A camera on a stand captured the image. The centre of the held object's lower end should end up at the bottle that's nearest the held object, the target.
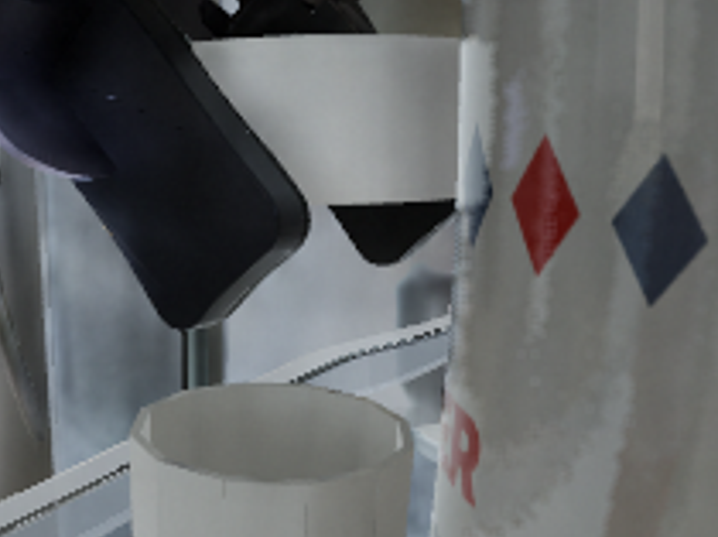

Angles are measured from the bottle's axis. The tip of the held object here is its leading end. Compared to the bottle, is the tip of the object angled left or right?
Right.
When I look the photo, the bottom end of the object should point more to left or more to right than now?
left
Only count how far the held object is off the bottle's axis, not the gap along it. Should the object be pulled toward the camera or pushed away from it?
pulled
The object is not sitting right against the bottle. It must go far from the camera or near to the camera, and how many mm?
Near to the camera, by 6 mm.
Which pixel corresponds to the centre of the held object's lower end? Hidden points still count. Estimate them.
[320, 185]
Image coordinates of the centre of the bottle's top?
[273, 425]
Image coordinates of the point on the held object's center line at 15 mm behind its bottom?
[314, 70]
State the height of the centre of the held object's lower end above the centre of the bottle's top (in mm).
31 mm
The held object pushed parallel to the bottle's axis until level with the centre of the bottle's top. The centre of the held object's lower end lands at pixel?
[313, 410]
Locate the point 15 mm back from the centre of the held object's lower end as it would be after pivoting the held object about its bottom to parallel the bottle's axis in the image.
[320, 70]
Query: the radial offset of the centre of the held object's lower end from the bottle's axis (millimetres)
8 mm
